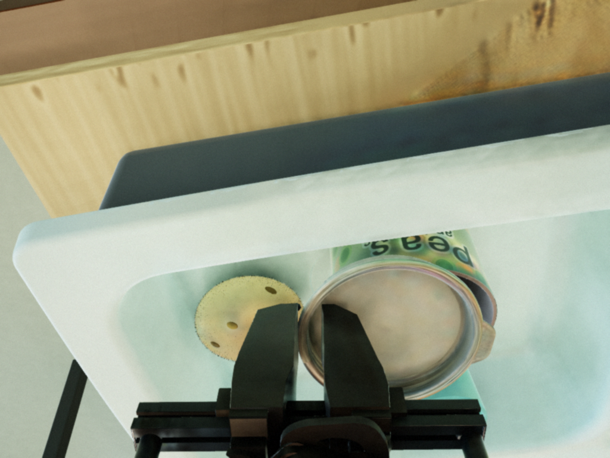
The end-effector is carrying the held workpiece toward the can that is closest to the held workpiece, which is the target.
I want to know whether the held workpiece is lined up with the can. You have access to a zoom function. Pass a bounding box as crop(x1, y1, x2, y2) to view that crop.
crop(210, 90, 570, 450)
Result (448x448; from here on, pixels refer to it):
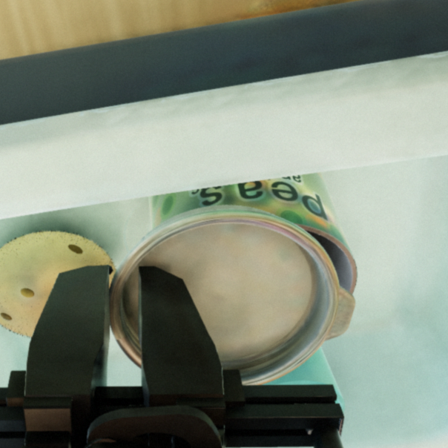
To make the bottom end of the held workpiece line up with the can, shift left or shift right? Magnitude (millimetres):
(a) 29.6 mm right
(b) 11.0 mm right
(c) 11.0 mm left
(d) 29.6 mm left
b
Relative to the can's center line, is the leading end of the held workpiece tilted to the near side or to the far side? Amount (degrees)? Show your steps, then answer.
Leading end at (219, 289)
10 mm back along its center line: (223, 311)
If it were straight, that would be at (224, 317)
The difference has a component of 4.5 px to the near side
At about 2.16 px/mm, that's 4.5 / 2.16 = 2.1 mm
Its tail end leans asin(2.1 / 10) = 12° that way, so its leading end points to the far side
So: far side, 12°
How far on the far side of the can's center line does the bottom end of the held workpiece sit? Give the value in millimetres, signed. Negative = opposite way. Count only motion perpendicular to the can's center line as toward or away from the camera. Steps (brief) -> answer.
Leading end at (219, 289), can at (257, 292)
Gap along the axis ≈ 10.9 mm
Pushed straight in, it lands at (214, 260)
Its miss has a component of 38.6 px to the near side
Scale that way ≈ 2.05 px/mm
Offset = 38.6 / 2.05 = 18.8 mm
So: -18.8
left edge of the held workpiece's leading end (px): (121, 307)
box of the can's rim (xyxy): [164, 227, 352, 346]
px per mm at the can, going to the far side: 1.9
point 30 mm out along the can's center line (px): (276, 374)
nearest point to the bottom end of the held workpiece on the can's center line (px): (263, 320)
